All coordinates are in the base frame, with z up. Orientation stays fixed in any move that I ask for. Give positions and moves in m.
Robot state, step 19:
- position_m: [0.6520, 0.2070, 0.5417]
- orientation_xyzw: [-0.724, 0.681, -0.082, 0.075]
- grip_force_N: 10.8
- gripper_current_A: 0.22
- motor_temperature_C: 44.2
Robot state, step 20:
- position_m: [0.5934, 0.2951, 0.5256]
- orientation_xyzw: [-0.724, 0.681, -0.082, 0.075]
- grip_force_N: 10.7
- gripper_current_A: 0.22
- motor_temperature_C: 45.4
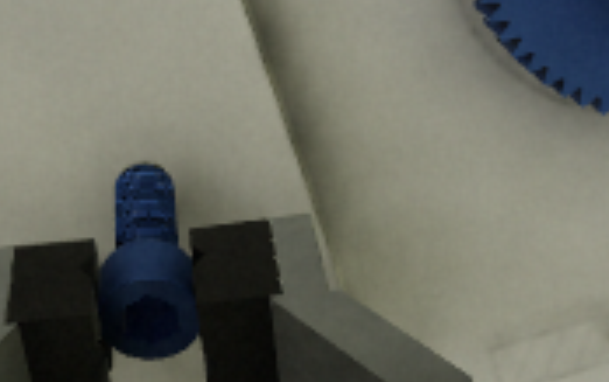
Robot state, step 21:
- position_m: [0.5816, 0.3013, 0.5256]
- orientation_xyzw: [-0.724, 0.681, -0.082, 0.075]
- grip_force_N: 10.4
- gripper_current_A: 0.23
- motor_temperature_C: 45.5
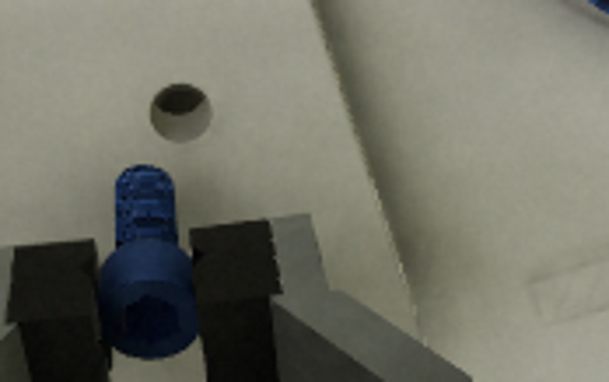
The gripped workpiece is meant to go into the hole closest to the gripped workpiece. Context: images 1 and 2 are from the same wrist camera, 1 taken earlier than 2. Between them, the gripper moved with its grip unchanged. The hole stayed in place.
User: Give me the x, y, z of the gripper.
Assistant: [0.5816, 0.3013, 0.5256]
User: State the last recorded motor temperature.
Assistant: 45.5 C
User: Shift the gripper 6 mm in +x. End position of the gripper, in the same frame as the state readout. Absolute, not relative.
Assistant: [0.5876, 0.3013, 0.5256]
